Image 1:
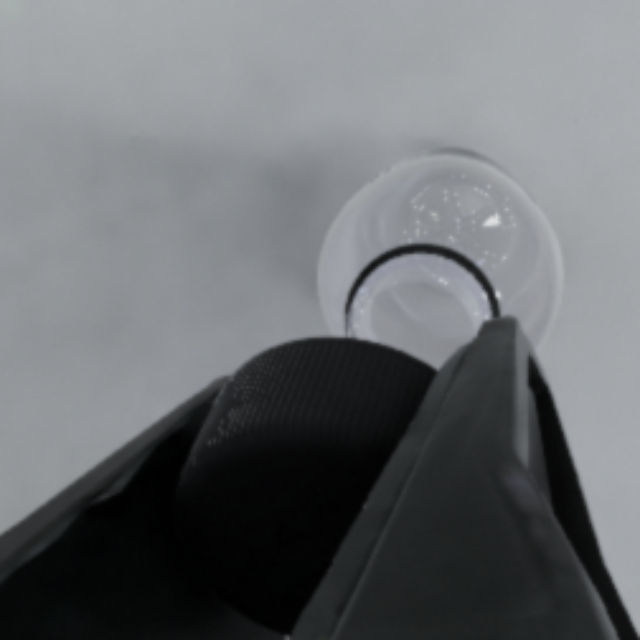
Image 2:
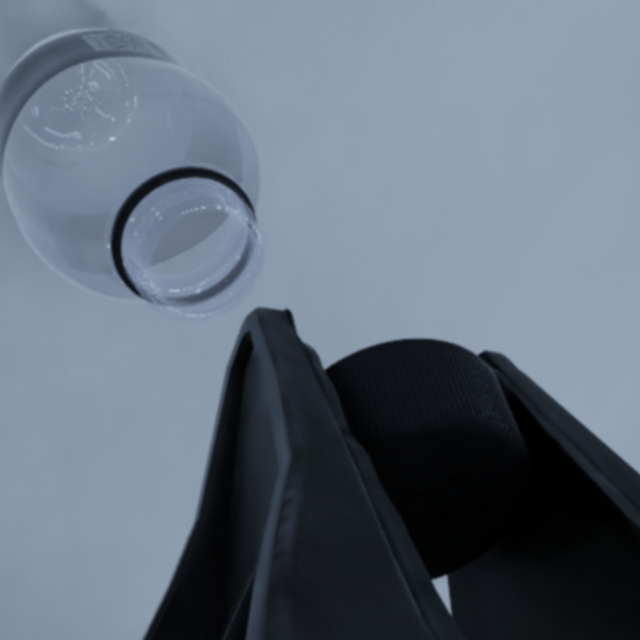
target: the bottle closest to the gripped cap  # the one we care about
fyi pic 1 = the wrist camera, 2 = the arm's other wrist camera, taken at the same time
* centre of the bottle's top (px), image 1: [415, 340]
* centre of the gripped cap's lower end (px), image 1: [350, 457]
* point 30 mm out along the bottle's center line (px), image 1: [396, 389]
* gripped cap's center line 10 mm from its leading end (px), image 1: [330, 525]
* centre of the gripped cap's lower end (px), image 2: [393, 424]
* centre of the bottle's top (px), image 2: [206, 263]
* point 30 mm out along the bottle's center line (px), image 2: [256, 326]
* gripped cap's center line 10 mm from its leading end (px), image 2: [412, 485]
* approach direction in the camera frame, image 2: [-0.48, -0.24, 0.84]
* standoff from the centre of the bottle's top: 74.1 mm
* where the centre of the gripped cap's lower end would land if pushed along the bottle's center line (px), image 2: [225, 236]
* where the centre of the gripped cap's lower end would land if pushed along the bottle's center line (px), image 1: [417, 305]
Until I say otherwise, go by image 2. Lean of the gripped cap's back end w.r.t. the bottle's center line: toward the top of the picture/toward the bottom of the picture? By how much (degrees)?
down, 13 degrees
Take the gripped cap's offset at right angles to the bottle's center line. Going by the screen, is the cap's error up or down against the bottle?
The error is up on the screen.
